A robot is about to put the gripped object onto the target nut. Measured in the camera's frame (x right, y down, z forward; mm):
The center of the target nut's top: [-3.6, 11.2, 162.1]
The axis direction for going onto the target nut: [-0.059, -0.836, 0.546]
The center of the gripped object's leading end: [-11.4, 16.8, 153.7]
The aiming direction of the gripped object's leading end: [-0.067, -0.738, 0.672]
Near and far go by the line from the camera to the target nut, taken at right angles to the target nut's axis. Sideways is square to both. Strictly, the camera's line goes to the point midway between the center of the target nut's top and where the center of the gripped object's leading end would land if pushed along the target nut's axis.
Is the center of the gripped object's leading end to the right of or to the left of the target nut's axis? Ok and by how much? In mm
8 mm left

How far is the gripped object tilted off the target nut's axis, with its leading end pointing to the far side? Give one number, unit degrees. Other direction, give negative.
9

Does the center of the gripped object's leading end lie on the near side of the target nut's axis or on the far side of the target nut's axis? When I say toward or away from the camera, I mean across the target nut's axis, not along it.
near side
